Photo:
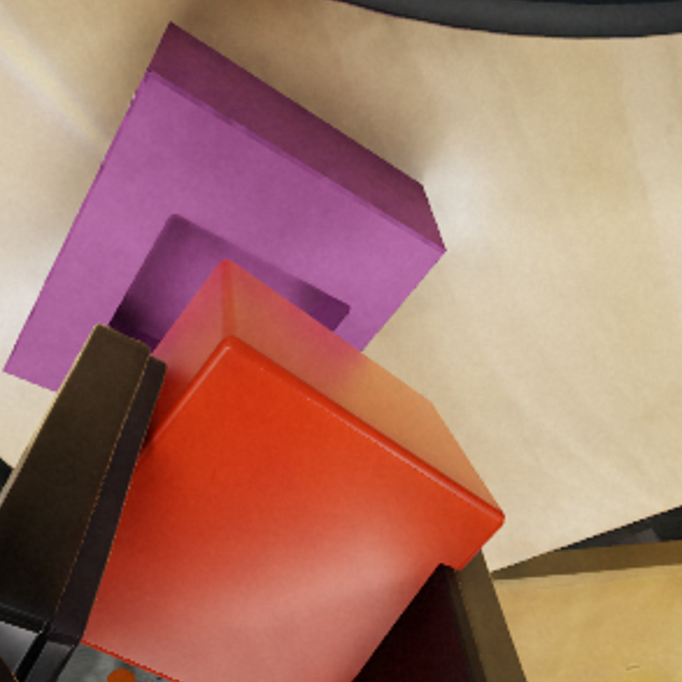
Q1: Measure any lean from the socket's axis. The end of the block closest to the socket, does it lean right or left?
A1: It leans left.
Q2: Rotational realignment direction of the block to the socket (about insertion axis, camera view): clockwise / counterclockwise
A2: counterclockwise
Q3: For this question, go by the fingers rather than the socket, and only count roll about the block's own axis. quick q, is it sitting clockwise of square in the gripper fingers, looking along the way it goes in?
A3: yes
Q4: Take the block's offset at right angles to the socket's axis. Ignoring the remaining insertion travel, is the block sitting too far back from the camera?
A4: No.
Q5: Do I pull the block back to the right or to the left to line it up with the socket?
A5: left
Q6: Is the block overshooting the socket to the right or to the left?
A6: right
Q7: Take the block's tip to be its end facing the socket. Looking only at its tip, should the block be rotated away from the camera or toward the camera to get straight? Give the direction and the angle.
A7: Toward the camera, 16.5°
